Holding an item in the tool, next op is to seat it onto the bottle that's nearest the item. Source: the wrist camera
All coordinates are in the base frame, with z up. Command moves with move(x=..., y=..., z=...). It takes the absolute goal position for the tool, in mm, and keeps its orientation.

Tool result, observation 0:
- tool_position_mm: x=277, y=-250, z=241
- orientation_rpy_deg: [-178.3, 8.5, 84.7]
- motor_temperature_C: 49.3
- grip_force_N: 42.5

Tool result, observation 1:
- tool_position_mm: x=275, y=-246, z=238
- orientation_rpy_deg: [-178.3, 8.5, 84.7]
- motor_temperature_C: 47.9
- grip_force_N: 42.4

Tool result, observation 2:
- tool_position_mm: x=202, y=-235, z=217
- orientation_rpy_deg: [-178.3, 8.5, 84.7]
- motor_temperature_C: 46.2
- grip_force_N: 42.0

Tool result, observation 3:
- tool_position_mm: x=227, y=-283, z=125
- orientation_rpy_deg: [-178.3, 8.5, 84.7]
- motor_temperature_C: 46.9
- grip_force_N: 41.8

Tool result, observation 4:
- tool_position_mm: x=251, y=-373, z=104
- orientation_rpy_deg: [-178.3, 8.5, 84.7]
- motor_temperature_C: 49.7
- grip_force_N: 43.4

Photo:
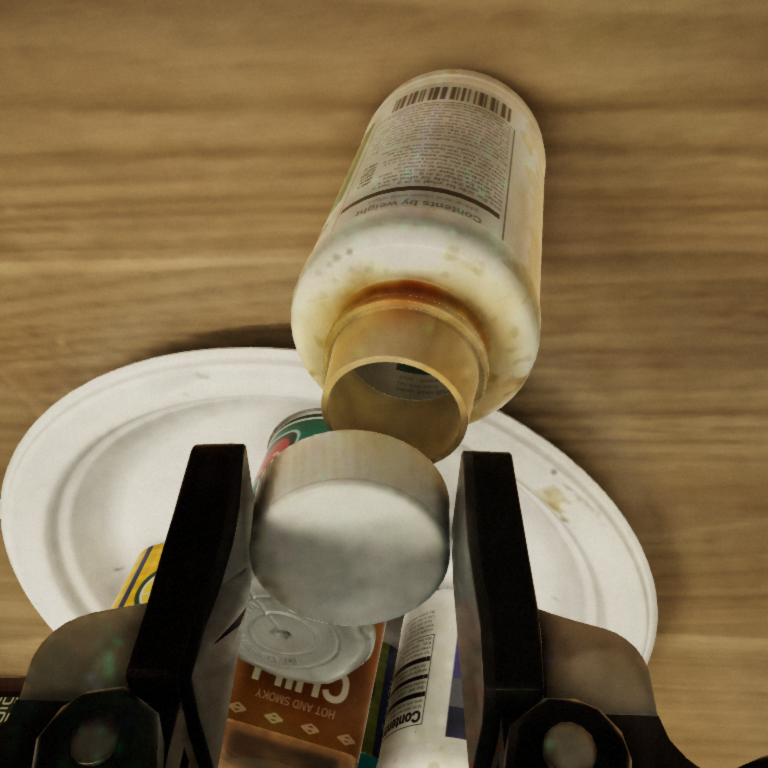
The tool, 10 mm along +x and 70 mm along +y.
move(x=261, y=-303, z=104)
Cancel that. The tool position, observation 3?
x=227, y=-283, z=125
